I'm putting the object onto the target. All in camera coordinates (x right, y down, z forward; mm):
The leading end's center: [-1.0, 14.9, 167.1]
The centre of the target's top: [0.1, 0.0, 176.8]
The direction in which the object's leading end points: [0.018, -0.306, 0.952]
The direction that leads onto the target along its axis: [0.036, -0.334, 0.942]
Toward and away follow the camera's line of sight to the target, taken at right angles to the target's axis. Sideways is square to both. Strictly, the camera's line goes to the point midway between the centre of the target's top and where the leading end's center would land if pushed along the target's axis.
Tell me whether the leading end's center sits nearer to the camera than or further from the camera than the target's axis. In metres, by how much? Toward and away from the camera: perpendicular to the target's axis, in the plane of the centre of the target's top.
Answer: Further, 0.011 m

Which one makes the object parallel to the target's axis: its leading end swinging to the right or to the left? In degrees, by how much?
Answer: Right, 1°

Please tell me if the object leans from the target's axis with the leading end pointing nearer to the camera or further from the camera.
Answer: Further
